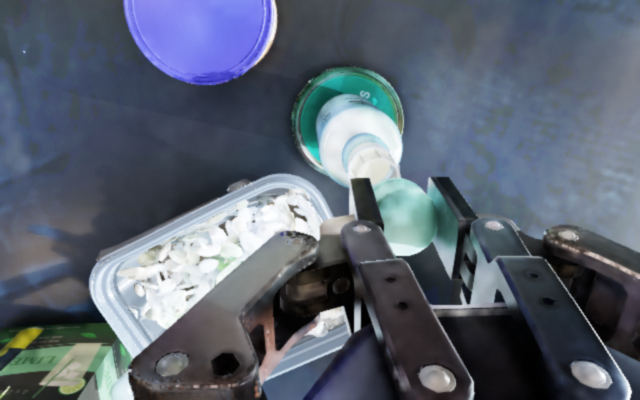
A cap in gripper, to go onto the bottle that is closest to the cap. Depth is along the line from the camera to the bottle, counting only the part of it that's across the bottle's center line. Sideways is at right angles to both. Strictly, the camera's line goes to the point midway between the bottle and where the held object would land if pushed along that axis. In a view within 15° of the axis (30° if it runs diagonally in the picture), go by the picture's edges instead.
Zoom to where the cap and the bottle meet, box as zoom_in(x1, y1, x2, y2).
zoom_in(310, 130, 430, 250)
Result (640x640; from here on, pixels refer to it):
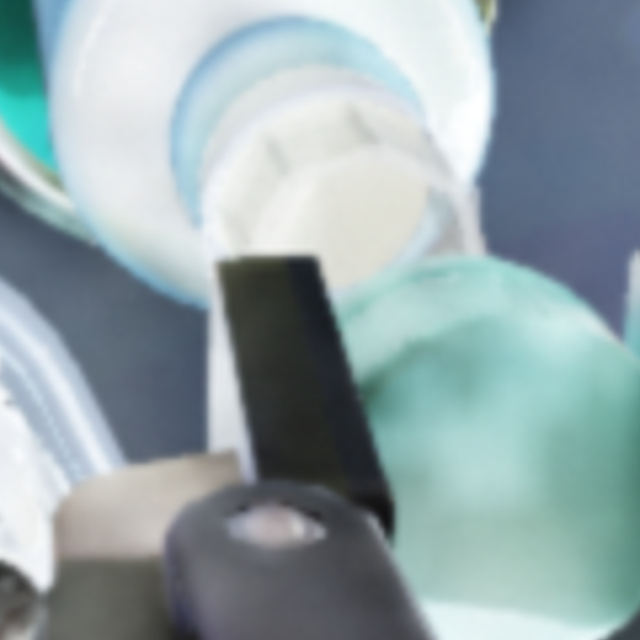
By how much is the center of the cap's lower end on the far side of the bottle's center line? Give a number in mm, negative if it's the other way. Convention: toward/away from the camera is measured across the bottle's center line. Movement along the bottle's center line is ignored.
7
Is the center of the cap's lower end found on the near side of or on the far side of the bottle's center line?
Far side
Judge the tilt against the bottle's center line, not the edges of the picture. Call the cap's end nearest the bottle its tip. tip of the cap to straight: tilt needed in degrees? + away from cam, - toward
-4°
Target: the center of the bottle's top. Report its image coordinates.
x=366, y=268
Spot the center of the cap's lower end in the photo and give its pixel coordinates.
x=447, y=417
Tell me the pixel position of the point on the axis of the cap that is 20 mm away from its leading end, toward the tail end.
x=501, y=496
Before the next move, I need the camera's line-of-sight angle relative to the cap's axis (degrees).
18°
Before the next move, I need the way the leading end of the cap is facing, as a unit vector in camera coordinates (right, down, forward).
[-0.02, -0.24, 0.97]
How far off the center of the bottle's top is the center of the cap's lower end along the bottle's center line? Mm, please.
20 mm
